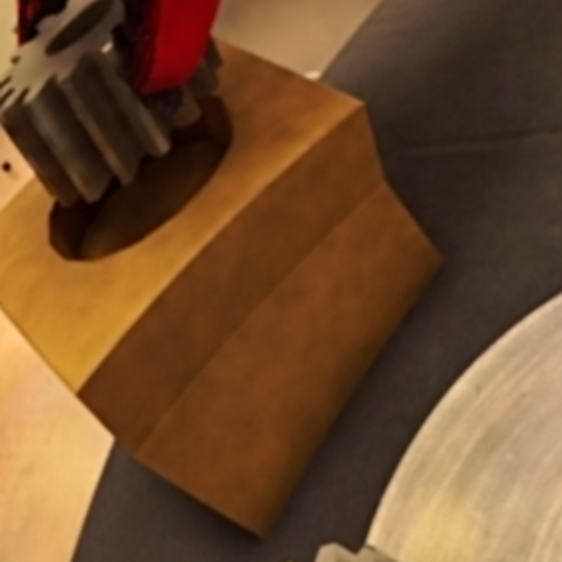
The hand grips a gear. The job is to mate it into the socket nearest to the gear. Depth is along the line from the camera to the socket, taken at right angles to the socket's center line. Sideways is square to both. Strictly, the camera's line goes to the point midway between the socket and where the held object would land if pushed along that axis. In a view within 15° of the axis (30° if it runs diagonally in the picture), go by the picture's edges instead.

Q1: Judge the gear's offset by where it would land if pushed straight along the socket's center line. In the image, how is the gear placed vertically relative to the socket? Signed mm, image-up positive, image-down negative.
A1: +3.5 mm
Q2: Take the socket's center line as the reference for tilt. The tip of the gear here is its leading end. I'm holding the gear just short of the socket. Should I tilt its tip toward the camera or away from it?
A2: Away from the camera.
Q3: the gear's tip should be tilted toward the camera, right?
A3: no
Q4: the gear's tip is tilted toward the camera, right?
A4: yes
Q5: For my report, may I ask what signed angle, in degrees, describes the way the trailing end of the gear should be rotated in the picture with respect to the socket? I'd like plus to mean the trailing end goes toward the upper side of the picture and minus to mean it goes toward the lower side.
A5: +5°
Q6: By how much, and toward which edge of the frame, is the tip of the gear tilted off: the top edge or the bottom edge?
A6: 5° toward the top edge
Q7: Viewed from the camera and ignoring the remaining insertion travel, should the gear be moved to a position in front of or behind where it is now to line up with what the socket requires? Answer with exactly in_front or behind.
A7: in_front
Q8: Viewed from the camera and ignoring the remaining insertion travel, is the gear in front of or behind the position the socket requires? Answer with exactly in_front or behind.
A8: behind
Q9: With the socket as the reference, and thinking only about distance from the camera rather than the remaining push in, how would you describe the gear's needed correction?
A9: Closer to the camera
